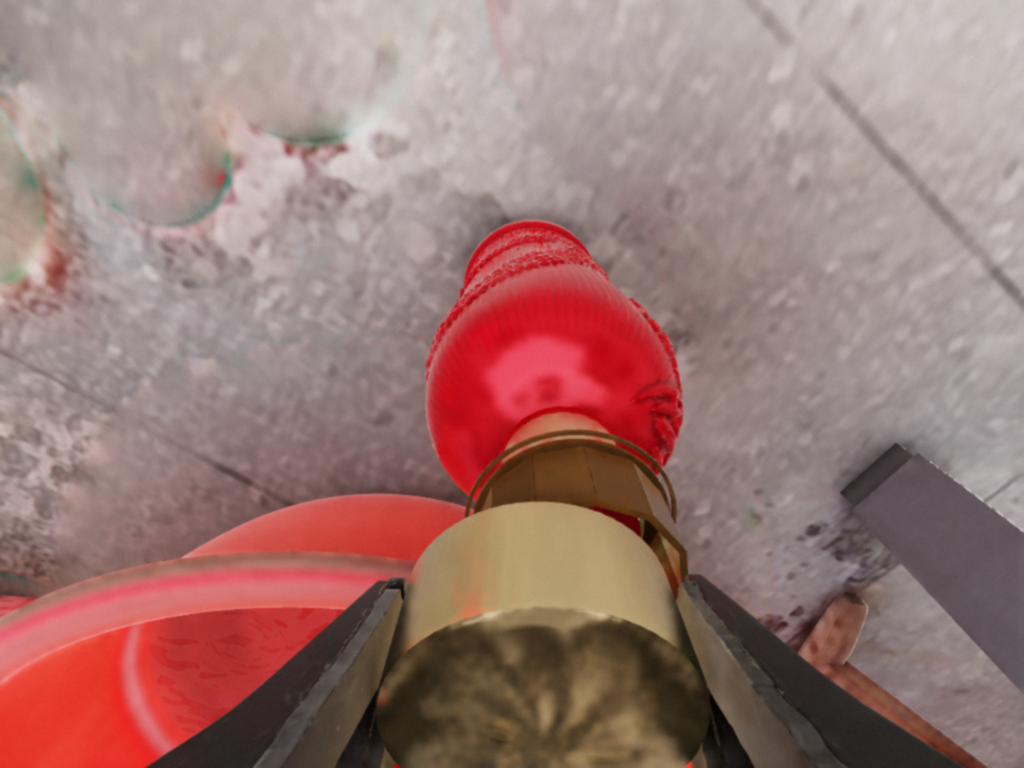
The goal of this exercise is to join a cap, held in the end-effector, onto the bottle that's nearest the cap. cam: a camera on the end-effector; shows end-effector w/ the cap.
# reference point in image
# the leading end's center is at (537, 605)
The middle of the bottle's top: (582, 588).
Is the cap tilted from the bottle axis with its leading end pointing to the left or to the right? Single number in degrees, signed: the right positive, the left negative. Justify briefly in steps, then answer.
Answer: Leading end at (537, 605)
20 mm back along its center line: (541, 713)
If it were straight, that would be at (544, 713)
The difference has a component of 3.1 px to the left
At about 6.74 px/mm, that's 3.1 / 6.74 = 0.5 mm
Its rear end leans asin(0.5 / 20) = 1° that way, so its leading end points to the right
So: 1

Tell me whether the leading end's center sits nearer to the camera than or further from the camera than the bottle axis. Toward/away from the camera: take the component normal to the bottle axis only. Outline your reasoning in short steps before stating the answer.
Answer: Leading end at (537, 605), bottle at (582, 588)
Gap along the axis ≈ 5.3 mm
Pushed straight on, it lands at (535, 583)
Its miss has a component of 10.1 px nearer to the camera
Scale that way ≈ 3.88 px/mm
Offset = 10.1 / 3.88 = 2.6 mm
So: Nearer
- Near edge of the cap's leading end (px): (521, 500)
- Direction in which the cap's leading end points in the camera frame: [0.01, -0.42, 0.91]
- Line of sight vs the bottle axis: 47°
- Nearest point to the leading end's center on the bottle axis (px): (586, 610)
